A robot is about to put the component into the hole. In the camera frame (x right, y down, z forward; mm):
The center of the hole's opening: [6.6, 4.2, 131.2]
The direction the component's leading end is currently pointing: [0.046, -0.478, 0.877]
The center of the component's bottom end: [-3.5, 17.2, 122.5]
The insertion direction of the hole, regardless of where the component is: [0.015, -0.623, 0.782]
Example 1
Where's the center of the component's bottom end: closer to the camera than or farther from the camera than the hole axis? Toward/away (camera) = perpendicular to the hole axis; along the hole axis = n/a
Farther

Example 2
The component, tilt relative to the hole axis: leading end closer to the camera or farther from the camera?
Farther

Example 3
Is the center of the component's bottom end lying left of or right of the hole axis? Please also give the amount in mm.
9.8 mm left

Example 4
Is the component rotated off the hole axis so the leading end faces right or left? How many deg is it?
2° right
